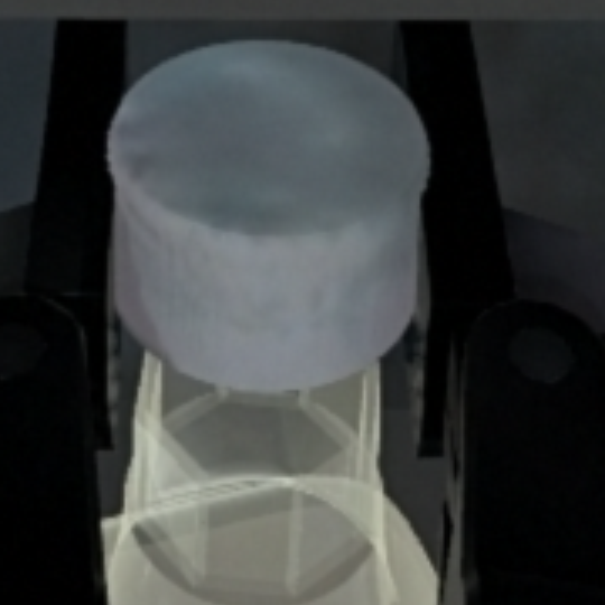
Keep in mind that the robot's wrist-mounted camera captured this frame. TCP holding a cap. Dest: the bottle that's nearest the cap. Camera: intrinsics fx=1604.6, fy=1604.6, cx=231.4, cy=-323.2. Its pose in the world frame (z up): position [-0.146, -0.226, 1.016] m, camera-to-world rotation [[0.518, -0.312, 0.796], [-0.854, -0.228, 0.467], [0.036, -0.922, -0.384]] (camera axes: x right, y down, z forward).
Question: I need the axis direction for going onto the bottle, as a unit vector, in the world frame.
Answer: [0.00, 0.00, -1.00]
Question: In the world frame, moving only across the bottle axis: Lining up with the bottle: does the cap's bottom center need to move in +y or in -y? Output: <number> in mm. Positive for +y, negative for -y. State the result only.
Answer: -2.2
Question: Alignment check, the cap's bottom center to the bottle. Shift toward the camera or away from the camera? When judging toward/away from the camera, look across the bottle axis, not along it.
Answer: toward
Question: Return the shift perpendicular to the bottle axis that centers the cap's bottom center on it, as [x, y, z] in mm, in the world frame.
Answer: [-3.6, -2.2, 0.0]
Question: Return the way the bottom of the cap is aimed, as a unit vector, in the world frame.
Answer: [-0.01, -0.02, -1.00]
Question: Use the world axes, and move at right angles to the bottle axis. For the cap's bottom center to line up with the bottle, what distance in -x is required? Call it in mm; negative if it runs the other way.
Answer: 3.6
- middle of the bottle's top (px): (259, 387)
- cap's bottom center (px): (263, 271)
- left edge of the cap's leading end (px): (107, 261)
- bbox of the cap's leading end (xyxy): [107, 170, 419, 392]
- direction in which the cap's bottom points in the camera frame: [-0.02, 0.93, 0.36]
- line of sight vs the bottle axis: 44°
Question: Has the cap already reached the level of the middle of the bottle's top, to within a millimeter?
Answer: no
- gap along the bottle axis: 10.6 mm
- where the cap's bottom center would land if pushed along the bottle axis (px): (258, 354)
